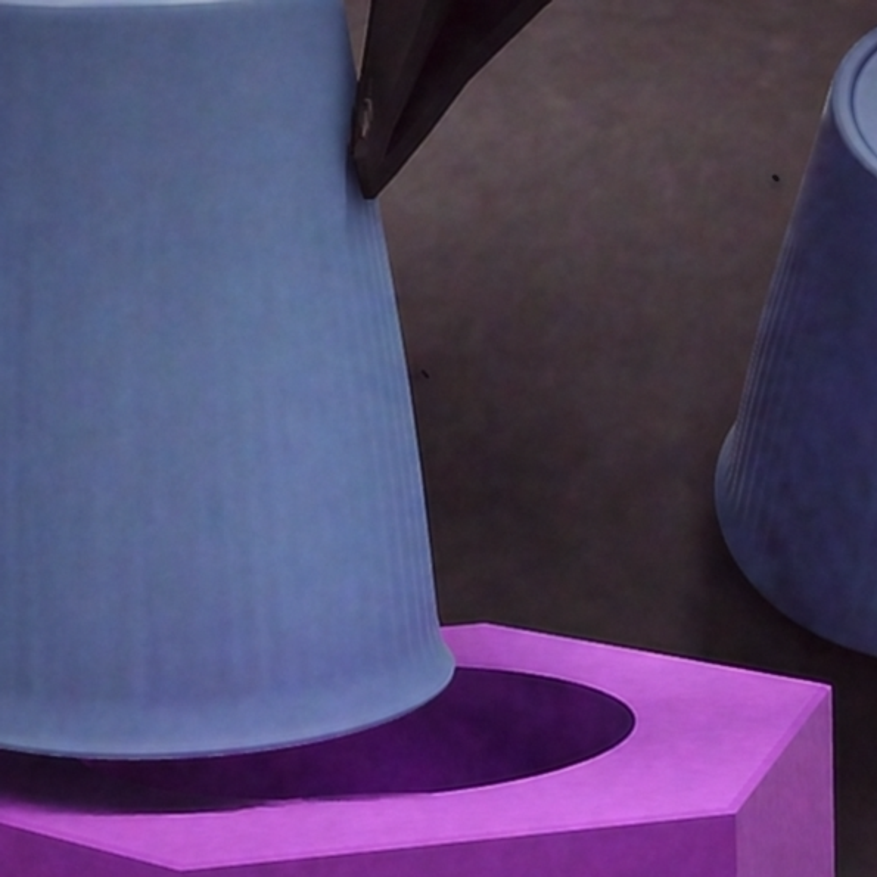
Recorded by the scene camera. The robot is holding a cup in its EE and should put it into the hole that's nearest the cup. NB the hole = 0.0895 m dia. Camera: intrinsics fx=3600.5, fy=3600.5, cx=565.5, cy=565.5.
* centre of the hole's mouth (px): (354, 727)
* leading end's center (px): (184, 681)
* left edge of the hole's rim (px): (70, 741)
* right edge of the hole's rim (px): (634, 713)
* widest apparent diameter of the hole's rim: 563 px
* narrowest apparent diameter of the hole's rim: 133 px
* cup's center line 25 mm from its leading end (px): (177, 525)
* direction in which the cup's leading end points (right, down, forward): [0.02, 0.97, 0.24]
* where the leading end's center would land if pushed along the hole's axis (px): (188, 745)
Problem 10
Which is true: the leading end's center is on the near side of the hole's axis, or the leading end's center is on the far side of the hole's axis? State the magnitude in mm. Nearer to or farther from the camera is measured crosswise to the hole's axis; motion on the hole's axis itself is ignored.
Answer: 6.7 mm to the near side
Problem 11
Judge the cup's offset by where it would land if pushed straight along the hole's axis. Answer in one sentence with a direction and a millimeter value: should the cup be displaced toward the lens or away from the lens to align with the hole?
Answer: It should be displaced 6.7 mm away from the lens.
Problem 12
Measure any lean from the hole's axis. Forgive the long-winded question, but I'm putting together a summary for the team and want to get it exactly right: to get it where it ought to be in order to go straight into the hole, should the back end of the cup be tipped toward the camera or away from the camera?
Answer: Away
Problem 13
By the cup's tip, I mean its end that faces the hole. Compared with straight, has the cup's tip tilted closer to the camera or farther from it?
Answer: Farther from the camera.
